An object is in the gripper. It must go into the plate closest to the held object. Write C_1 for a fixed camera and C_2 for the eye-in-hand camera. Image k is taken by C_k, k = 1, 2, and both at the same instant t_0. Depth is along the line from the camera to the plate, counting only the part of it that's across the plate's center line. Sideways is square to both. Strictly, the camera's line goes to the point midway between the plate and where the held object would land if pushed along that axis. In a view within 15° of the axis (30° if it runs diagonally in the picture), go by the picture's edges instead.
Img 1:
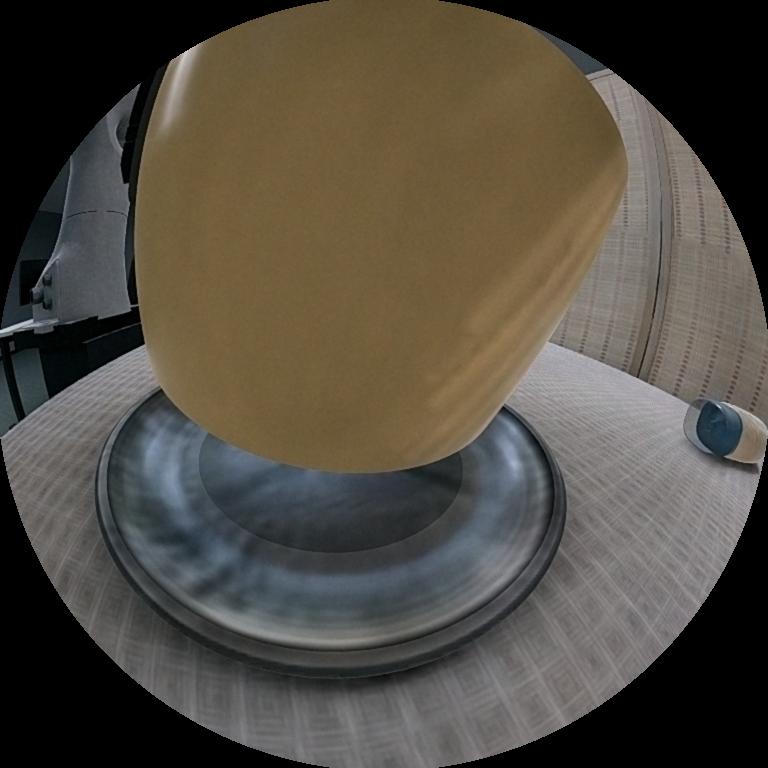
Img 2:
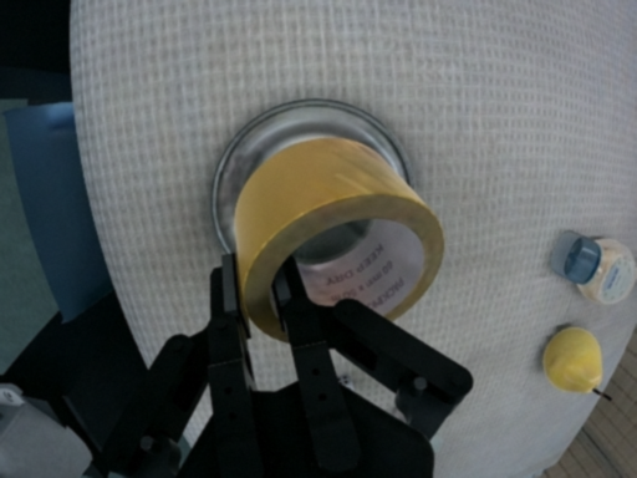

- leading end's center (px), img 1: [335, 313]
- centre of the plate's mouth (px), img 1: [332, 408]
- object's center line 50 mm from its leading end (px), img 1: [393, 132]
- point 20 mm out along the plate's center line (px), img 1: [336, 343]
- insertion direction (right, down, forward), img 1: [-0.12, 0.93, 0.34]
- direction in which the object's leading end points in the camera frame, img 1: [-0.31, 0.74, 0.59]
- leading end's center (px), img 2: [320, 217]
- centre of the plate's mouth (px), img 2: [316, 206]
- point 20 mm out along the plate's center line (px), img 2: [320, 214]
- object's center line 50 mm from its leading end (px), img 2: [348, 280]
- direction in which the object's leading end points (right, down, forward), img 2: [-0.26, -0.62, 0.74]
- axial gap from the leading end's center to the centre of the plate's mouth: 28 mm
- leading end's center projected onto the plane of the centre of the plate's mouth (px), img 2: [314, 205]
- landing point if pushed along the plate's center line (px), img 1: [329, 406]

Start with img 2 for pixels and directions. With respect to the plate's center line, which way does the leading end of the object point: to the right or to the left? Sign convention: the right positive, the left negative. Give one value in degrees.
0

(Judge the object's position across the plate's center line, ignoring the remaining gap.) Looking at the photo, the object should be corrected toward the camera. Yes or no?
No

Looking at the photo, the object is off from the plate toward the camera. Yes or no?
Yes

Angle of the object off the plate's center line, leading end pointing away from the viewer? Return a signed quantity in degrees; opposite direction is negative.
-21
